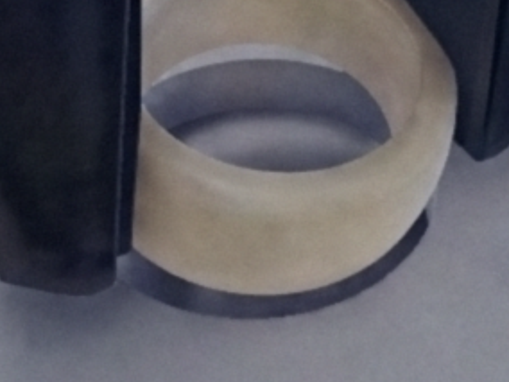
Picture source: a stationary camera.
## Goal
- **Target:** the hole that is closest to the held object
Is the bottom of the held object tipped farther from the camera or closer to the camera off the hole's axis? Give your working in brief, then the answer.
Bottom at [264, 138]
10 mm back along its center line: [274, 82]
If it were straight, that would be at [267, 72]
The difference has a component of 8.9 px closer to the camera
At about 5.29 px/mm, that's 8.9 / 5.29 = 1.7 mm
Its top leans asin(1.7 / 10) = 10° that way, so its bottom points farther from the camera
Answer: farther
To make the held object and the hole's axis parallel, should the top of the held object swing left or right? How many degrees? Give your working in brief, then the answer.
Bottom at [264, 138]
10 mm back along its center line: [274, 82]
If it were straight, that would be at [267, 72]
The difference has a component of 7.5 px right
At about 8.7 px/mm, that's 7.5 / 8.7 = 0.9 mm
Its top leans asin(0.9 / 10) = 5° that way, so its bottom points left
Answer: 5° left
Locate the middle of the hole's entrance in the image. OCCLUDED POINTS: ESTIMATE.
[263, 162]
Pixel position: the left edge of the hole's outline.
[79, 163]
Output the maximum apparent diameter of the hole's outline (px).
362
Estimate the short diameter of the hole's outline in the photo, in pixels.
259
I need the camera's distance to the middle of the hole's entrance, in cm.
10.2 cm
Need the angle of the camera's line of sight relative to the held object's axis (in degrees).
39
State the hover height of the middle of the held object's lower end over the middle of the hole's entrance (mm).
3.9
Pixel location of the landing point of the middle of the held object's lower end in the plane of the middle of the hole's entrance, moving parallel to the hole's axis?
[263, 162]
